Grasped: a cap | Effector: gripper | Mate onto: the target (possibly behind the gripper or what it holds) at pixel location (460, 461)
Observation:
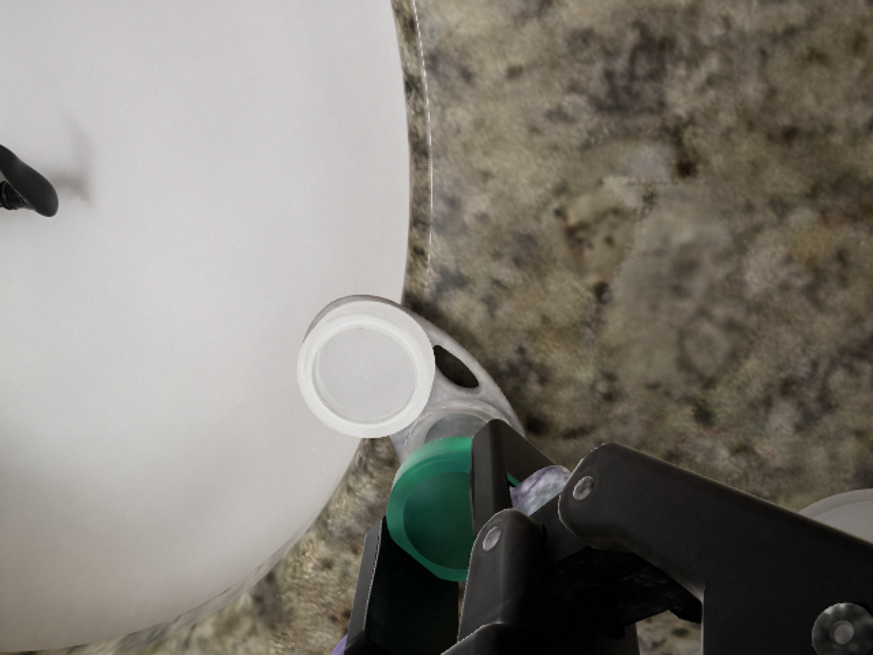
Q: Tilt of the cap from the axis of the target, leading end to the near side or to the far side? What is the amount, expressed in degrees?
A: 0 deg
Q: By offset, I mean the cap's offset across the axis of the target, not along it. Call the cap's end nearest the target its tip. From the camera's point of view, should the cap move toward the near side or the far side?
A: Toward the near side.
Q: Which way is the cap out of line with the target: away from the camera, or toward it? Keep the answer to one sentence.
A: It is out of line away from the camera.
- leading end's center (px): [461, 498]
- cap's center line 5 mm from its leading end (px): [460, 511]
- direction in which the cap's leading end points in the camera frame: [0.09, -0.32, 0.94]
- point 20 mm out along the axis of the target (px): [454, 507]
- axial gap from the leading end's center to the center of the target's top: 12.2 mm
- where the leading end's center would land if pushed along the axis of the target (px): [464, 471]
